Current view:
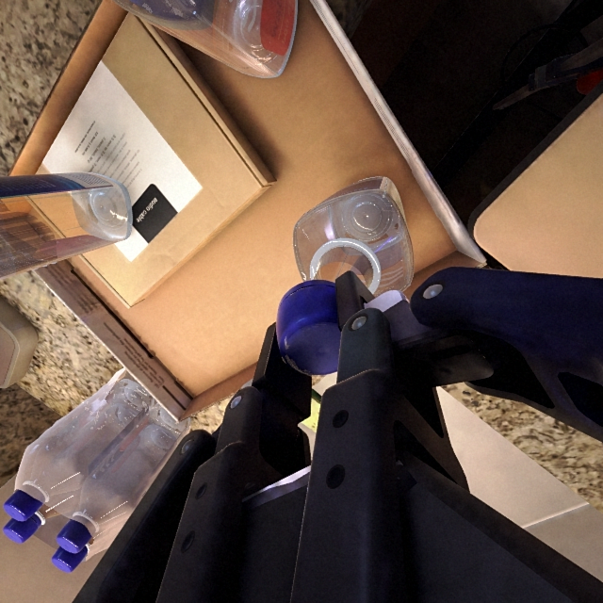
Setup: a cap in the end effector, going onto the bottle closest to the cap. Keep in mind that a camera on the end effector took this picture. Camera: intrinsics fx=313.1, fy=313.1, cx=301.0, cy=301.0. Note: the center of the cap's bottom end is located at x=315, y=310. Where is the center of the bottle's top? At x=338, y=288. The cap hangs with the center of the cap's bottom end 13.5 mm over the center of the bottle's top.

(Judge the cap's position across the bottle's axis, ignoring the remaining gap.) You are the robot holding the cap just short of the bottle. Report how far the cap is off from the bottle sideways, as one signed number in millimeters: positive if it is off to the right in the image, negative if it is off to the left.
-5 mm
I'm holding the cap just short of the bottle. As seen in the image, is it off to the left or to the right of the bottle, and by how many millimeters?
To the left, 5 mm
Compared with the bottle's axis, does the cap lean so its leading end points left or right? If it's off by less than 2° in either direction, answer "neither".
left
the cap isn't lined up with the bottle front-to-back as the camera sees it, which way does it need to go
forward, toward the camera
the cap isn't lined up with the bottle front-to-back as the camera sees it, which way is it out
back, away from the camera
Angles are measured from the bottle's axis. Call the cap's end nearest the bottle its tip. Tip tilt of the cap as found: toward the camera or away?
As found, the tip is tilted 5° toward the camera.
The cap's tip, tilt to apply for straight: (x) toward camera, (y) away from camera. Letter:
y
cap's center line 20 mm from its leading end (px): x=321, y=346
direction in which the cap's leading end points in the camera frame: [-0.06, -0.59, 0.80]
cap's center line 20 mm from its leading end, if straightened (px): x=302, y=336
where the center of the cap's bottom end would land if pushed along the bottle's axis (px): x=322, y=296
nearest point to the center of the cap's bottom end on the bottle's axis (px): x=333, y=301
